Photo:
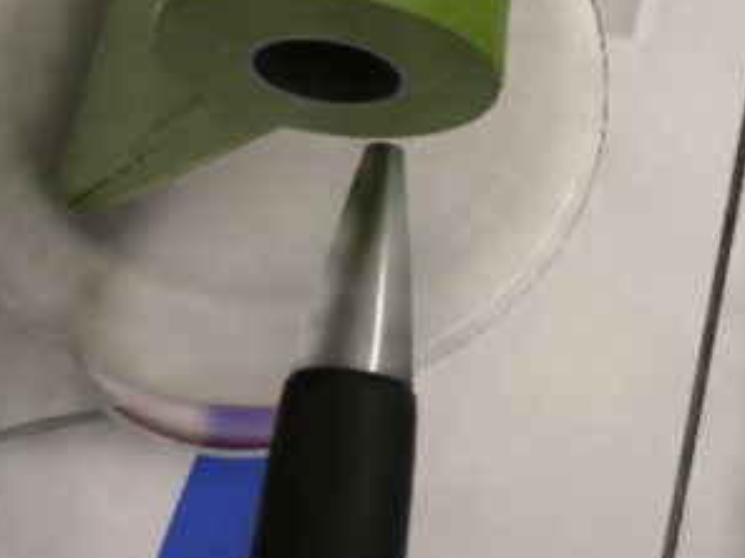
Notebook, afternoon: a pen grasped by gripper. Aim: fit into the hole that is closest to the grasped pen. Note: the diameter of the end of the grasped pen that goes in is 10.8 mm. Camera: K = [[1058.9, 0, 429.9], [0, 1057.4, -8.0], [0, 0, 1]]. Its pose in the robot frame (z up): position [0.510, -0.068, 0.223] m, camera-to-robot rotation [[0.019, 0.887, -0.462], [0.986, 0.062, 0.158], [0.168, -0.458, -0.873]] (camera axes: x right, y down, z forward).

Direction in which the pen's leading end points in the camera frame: [0.10, -0.83, 0.54]
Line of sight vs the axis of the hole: 67°
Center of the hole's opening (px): [326, 73]
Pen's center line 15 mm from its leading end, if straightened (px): [359, 333]
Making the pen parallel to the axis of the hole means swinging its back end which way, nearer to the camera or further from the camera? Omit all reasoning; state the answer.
Further
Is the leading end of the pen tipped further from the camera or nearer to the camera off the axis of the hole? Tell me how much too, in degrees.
4° further
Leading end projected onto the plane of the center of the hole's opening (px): [388, 119]
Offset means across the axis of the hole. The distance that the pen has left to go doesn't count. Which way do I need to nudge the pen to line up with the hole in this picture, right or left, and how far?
Left, 5.6 mm
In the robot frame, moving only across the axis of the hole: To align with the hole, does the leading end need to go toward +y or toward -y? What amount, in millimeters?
5.9 mm -y
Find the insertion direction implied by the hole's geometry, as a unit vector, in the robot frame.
[-0.99, 0.13, 0.00]
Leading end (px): [384, 150]
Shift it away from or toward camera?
Toward
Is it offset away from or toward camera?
Away
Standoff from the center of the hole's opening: 2.8 mm
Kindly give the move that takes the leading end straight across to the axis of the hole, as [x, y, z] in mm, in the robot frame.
[-0.8, -5.9, 7.4]
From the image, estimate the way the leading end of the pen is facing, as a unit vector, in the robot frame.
[-0.99, 0.14, -0.07]
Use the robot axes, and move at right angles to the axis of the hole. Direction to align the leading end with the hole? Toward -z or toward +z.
+z
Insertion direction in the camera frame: [0.11, -0.87, 0.48]
